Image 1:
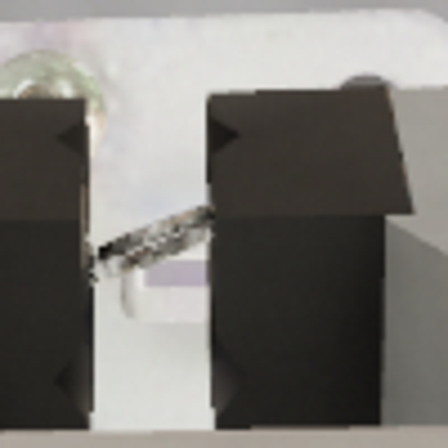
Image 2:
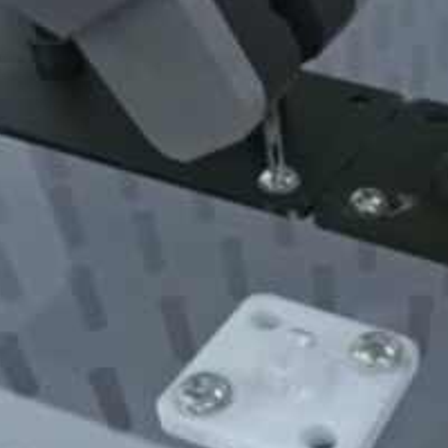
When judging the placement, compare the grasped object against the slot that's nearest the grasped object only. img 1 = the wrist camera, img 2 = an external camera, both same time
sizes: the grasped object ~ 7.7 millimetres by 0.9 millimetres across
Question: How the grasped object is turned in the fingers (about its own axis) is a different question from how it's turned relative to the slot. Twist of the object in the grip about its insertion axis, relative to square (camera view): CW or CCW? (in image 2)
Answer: CCW
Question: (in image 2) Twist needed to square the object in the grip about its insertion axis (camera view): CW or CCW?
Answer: CW
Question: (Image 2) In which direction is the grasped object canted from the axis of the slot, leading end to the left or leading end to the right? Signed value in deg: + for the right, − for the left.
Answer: 2
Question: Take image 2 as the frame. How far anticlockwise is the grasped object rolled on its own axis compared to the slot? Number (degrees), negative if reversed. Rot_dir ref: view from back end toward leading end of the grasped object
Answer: 20
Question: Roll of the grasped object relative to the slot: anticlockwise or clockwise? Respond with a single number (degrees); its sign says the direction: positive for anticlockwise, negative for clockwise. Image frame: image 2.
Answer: 20
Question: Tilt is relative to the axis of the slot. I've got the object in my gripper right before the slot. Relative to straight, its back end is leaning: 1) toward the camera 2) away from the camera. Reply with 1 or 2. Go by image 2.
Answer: 1
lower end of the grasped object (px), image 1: (152, 257)
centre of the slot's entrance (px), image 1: (201, 272)
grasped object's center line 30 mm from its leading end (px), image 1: (151, 236)
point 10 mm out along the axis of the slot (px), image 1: (191, 270)
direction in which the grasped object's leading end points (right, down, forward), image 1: [0.03, 0.18, 0.98]
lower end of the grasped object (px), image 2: (279, 185)
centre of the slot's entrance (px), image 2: (292, 350)
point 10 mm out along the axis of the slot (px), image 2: (288, 310)
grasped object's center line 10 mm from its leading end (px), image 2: (271, 126)
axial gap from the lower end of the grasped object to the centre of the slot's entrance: 34.8 mm
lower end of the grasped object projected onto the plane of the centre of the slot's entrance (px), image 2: (295, 350)
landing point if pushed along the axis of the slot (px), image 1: (195, 267)
